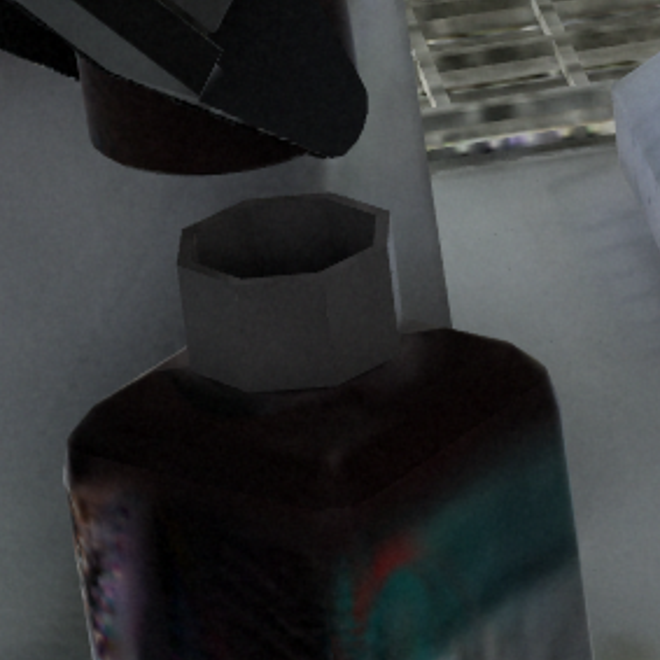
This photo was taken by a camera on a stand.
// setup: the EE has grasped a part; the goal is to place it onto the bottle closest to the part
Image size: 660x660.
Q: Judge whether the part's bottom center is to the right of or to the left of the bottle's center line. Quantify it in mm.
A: Left, 4.3 mm
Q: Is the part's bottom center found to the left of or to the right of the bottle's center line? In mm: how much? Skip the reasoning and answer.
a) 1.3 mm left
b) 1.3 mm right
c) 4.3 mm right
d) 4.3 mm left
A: d
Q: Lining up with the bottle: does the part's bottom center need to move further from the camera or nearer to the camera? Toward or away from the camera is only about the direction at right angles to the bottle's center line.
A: Nearer
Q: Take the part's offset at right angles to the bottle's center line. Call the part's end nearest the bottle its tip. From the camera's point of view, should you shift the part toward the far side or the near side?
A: The near side
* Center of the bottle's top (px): x=284, y=238
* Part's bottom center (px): x=226, y=122
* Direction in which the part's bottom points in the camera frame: [0.12, 0.92, 0.38]
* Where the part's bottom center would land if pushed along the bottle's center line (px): x=240, y=232
